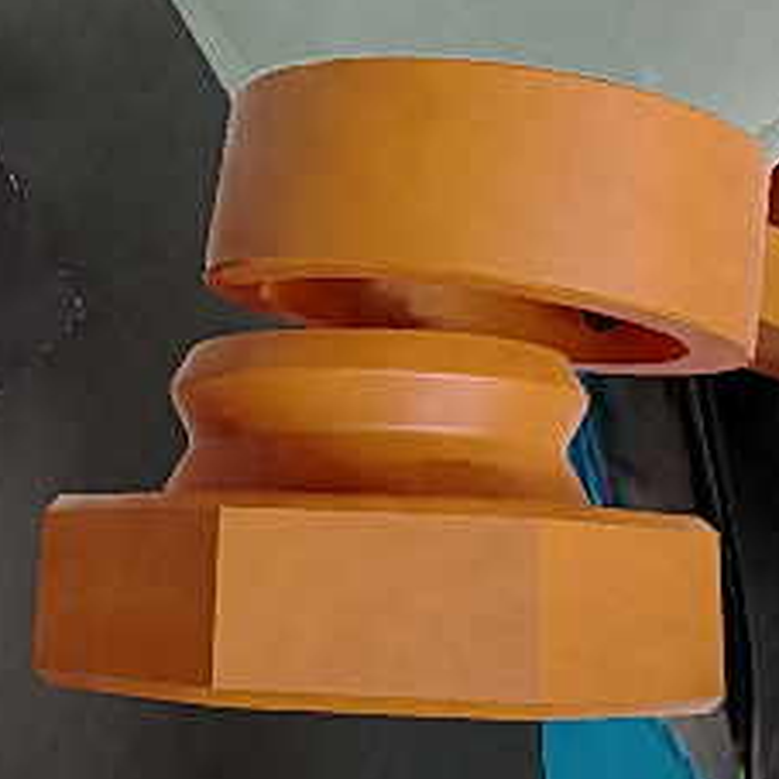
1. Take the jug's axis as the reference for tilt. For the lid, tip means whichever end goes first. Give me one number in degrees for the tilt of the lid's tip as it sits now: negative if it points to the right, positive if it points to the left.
+7°

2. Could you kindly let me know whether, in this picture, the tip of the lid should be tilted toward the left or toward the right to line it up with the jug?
The tip should be tilted toward the right.

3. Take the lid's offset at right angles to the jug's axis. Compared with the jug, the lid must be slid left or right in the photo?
Right

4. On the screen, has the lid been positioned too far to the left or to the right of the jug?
It has been positioned too far to the left.

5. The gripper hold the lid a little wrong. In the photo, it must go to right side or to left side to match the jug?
Right side
